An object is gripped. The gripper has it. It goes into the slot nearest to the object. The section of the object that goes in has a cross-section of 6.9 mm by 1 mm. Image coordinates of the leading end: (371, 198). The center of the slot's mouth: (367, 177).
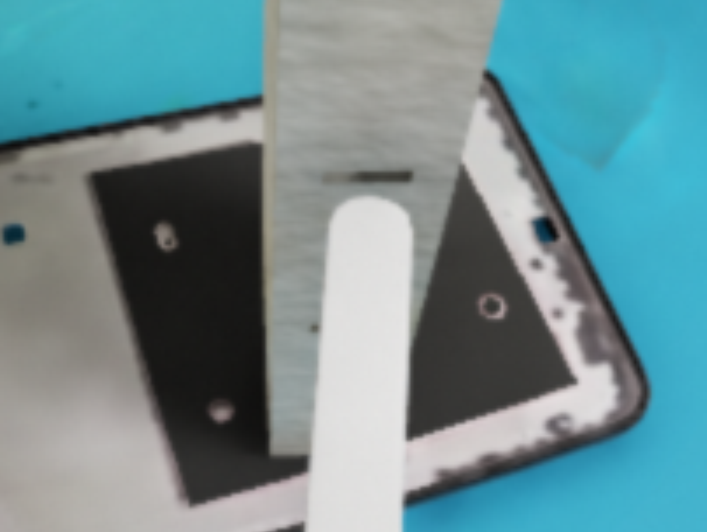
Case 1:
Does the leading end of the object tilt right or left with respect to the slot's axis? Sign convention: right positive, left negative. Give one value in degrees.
7

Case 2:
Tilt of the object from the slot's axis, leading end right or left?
right

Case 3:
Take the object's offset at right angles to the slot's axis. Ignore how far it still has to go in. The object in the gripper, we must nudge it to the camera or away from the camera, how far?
Away from the camera, 3.8 mm.

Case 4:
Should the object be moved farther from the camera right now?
Yes

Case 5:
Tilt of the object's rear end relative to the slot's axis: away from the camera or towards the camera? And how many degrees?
away, 1°

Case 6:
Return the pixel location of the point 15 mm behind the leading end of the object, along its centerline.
(362, 370)

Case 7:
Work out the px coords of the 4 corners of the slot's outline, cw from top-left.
(322, 172), (413, 170), (411, 182), (321, 184)

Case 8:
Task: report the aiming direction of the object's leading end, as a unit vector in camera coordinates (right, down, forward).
[0.05, -0.81, 0.58]

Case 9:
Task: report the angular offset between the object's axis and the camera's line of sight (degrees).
60°

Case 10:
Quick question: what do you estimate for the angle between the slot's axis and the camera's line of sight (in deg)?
58°

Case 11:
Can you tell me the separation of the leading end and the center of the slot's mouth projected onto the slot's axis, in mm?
4.5 mm

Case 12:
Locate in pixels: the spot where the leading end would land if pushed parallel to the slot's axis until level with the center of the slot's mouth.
(368, 153)

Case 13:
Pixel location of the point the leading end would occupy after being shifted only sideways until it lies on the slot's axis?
(371, 222)
